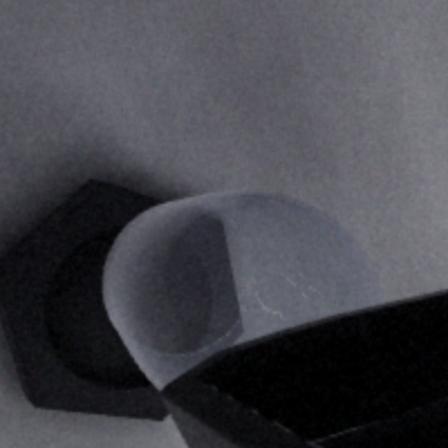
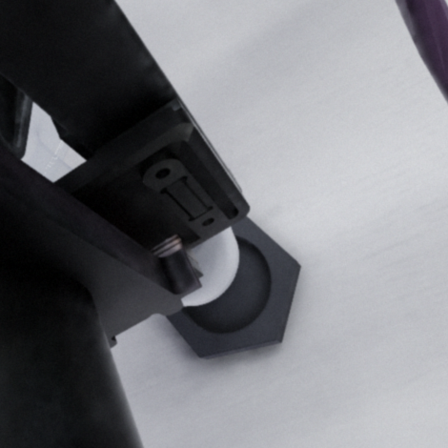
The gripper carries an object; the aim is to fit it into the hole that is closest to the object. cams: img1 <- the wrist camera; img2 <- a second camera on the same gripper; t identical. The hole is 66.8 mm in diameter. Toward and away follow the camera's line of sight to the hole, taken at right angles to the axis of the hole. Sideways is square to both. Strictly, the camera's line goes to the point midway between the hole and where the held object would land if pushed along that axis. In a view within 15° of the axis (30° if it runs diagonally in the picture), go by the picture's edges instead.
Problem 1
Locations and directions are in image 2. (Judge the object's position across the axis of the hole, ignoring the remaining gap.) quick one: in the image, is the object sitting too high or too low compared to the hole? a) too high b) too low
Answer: a

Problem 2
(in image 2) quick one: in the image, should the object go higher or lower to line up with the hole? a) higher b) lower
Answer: b

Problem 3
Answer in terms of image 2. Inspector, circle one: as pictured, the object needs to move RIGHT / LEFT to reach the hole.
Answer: Right

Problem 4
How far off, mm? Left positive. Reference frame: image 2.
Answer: 13 mm

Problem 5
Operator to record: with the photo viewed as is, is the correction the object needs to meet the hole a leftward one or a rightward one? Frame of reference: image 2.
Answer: Rightward
